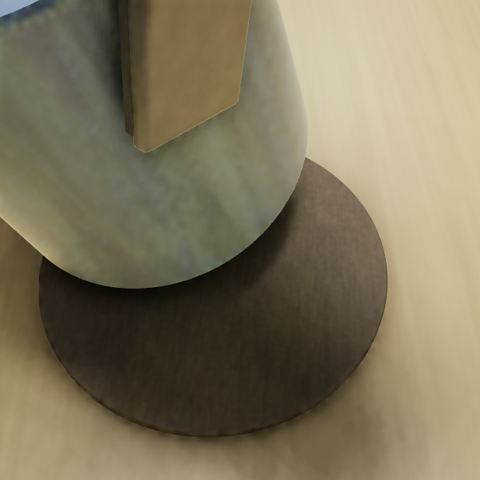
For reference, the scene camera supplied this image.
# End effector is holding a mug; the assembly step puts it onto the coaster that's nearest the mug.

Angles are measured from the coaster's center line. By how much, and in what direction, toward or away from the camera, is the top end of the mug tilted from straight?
10° toward the camera
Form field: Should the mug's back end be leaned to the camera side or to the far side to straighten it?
The back end should be leaned 10° to the far side.
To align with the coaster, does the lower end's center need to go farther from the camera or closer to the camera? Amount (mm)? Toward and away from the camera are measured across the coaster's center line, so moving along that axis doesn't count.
31.0 mm closer
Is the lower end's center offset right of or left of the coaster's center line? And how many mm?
12.2 mm left
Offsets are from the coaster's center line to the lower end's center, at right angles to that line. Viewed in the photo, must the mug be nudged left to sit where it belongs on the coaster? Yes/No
No
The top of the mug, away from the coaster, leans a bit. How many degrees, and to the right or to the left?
12° to the left
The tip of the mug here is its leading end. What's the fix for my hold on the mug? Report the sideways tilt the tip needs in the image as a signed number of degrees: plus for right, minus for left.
-12°
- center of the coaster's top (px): (213, 262)
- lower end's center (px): (155, 145)
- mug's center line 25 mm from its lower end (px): (125, 94)
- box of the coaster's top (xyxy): [37, 135, 388, 429]
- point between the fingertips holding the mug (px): (151, 99)
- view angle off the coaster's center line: 33°
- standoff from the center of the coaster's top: 19.3 mm
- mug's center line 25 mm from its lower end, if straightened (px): (144, 78)
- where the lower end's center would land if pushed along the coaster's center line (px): (162, 187)
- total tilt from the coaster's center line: 16°
